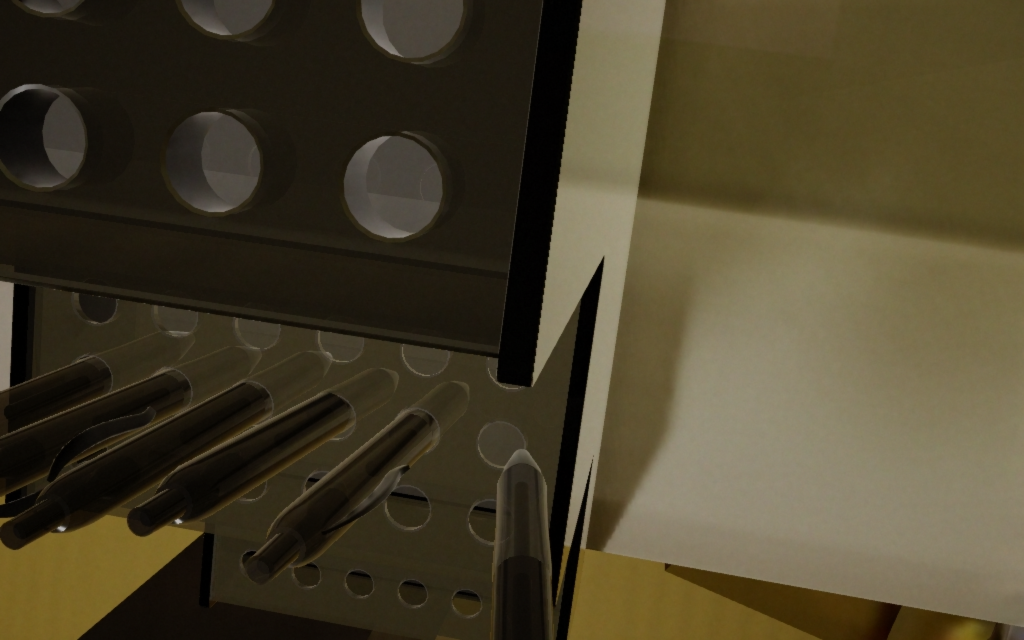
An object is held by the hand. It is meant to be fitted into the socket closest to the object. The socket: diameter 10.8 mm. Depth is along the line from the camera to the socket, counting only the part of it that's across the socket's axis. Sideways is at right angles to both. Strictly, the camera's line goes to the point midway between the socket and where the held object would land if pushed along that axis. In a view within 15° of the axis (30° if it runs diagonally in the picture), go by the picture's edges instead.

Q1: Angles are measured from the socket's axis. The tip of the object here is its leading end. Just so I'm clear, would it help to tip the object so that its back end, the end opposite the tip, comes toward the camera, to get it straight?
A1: Yes
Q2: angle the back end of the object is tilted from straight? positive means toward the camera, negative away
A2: -4°
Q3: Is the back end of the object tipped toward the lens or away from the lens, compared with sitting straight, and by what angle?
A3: Away from the lens, 4°
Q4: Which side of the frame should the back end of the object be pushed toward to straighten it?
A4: Left
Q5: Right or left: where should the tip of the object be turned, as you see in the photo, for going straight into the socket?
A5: right
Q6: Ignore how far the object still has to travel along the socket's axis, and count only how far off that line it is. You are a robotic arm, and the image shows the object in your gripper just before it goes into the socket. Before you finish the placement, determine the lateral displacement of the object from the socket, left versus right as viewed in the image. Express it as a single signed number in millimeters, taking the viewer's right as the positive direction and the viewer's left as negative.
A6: +5 mm
